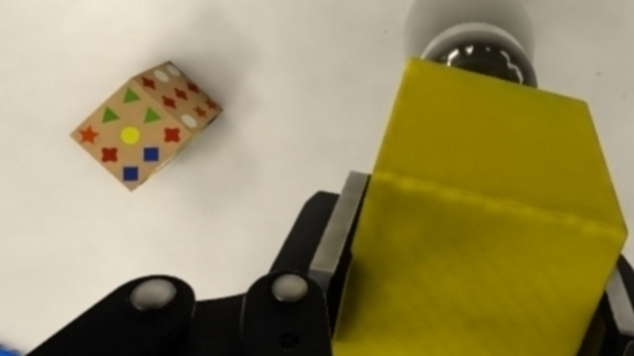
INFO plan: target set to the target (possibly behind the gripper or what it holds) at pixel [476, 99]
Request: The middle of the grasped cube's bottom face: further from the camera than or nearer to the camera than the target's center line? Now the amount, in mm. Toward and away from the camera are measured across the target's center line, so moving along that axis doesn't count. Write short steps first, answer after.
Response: Leading end at (475, 154), target at (476, 99)
Gap along the axis ≈ 30.1 mm
Pushed straight on, it lands at (472, 120)
Its miss has a component of 20.0 px further from the camera
Scale that way ≈ 3.0 px/mm
Offset = 20.0 / 3.0 = 6.7 mm
=> 6.7 mm further

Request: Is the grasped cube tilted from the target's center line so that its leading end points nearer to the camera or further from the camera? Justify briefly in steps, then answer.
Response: If it were straight, the grasped cube would be seen about 21° from end-on
It's seen about 34° from end-on
Its back end leans 34 - 21 = 13° further from the camera, so its leading end points nearer to the camera
=> Nearer

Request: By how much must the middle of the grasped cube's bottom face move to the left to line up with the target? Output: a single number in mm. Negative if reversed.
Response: -2.3

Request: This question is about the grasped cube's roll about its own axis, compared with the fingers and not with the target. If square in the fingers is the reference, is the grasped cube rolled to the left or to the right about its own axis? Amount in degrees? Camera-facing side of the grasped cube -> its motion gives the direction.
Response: 2 degrees right

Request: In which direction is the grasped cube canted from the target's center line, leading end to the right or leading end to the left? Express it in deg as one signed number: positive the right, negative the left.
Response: +5

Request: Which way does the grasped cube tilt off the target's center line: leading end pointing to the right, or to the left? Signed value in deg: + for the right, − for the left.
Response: +5

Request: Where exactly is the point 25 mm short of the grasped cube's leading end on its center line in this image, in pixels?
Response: (472, 217)

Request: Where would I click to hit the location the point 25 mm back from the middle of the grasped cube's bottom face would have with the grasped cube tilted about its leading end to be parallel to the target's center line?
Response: (479, 194)

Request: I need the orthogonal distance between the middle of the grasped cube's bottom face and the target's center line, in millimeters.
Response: 7.1
